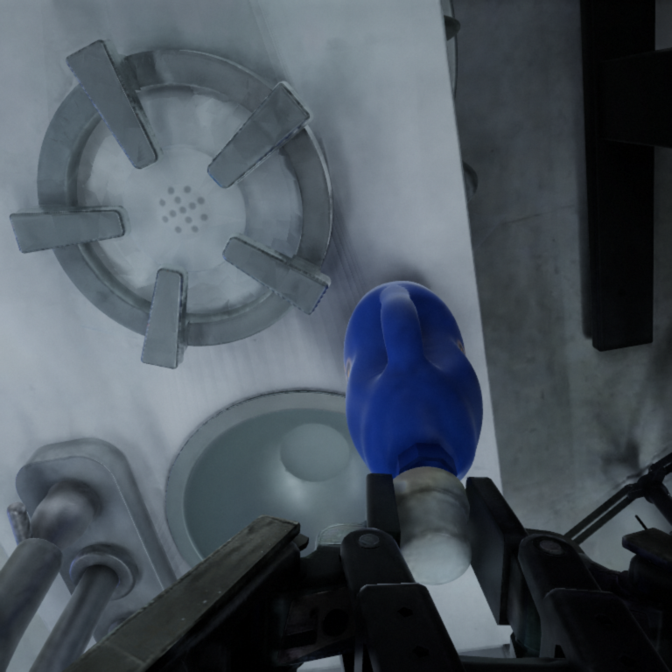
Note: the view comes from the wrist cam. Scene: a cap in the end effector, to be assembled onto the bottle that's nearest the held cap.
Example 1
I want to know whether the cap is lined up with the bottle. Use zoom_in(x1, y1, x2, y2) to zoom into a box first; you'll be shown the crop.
zoom_in(320, 410, 490, 580)
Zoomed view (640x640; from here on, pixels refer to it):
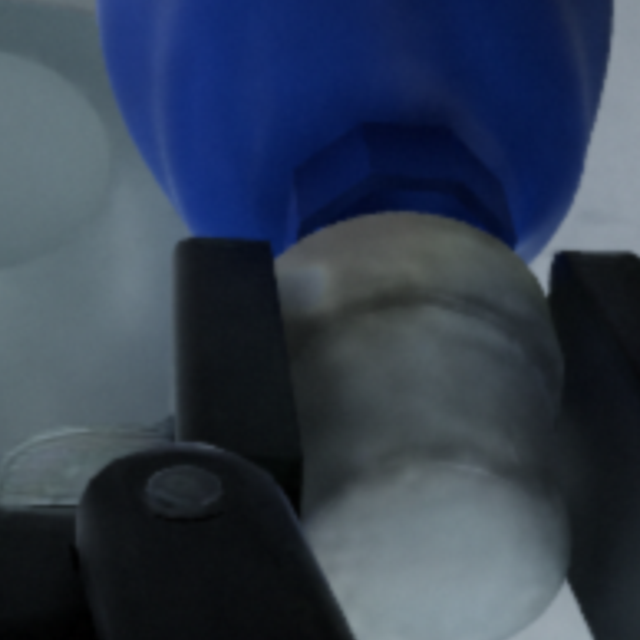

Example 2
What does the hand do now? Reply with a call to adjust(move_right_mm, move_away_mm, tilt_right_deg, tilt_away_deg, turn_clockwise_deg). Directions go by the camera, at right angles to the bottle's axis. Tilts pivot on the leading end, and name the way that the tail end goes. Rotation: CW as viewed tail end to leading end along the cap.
adjust(1.8, 3.8, 0, -1, 0)
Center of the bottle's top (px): [403, 269]
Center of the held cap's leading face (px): [393, 336]
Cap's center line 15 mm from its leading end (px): [416, 473]
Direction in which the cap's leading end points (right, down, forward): [0.03, -0.40, 0.92]
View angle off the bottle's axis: 38°
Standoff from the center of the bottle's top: 13.0 mm
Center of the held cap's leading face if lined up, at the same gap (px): [423, 370]
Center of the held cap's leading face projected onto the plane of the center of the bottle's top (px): [375, 236]
